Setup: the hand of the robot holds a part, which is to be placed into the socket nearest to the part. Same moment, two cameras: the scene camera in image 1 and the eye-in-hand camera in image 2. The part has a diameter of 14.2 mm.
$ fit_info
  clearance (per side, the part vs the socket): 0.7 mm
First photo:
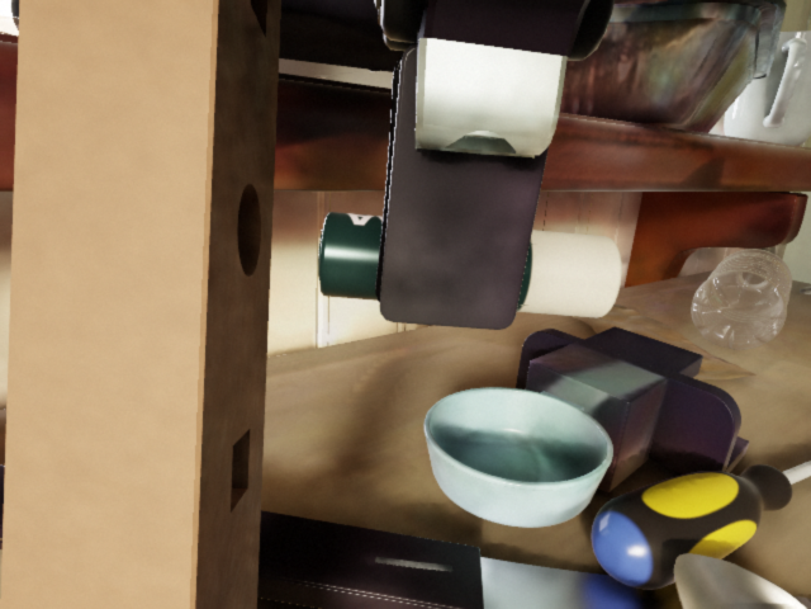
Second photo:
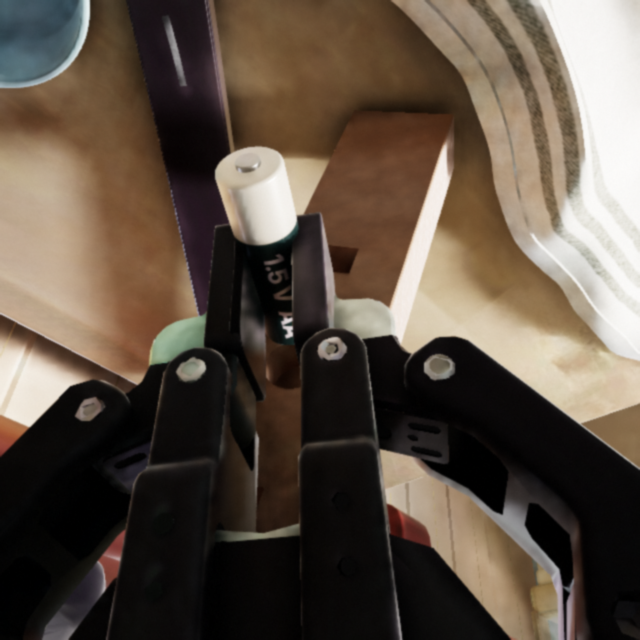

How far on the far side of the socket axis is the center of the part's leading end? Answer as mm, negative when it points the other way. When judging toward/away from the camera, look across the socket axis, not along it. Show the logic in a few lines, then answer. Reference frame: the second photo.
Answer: The second photo: leading end at [292, 326], socket at [292, 364]
The first photo: leading end at [321, 253], socket at [250, 230]
Let g be the gap along the axis, d the offset away from the second photo's camera, and s the offset to the right in the second photo
s ≈ 2.9 mm
In the second photo it looks 9.2 mm out along the axis: 0.61 g + 0.79 d - 0.01 s = 9.2
In the first photo it looks 11.5 mm out along the axis: 0.97 g + 0.11 d - 0.22 s = 11.5
Solving: g = 12.3 mm, d = 2.2 mm
So: 2.2

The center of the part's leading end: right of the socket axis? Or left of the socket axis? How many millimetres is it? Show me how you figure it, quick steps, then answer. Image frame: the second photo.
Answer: Leading end at [292, 326], socket at [292, 364]
Gap along the axis ≈ 12.3 mm
Pushed straight in, it lands at [301, 355]
Its miss has a component of 10.7 px right
Scale that way ≈ 3.71 px/mm
Offset = 10.7 / 3.71 = 2.9 mm
So: 2.9 mm right

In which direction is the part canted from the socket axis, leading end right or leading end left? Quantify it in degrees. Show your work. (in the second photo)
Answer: Leading end at [292, 326]
50 mm back along its center line: [247, 161]
If it were straight, that would be at [246, 166]
The difference has a component of 2.9 px right
At about 5.05 px/mm, that's 2.9 / 5.05 = 0.6 mm
Its tail end leans asin(0.6 / 50) = 1° that way, so its leading end points left
So: 1° left

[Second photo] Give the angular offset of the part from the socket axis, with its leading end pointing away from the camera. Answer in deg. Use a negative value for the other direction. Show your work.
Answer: If it were straight, the part would be seen about 41° from end-on
It's seen about 43° from end-on
Its tail end leans 43 - 41 = 2° farther from the camera, so its leading end points closer to the camera
So: -2

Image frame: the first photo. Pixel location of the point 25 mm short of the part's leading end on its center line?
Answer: [467, 266]

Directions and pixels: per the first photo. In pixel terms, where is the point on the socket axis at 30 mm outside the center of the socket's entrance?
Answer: [426, 239]

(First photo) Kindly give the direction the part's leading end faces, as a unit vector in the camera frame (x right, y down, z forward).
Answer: [-0.99, -0.08, -0.06]

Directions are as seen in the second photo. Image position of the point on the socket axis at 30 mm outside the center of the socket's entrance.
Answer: [269, 289]

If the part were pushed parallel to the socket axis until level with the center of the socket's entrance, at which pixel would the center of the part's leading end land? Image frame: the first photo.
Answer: [247, 250]

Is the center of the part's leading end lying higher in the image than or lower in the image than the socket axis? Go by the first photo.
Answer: lower

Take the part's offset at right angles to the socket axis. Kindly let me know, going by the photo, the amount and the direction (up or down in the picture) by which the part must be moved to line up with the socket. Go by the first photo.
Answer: Up, 3.3 mm
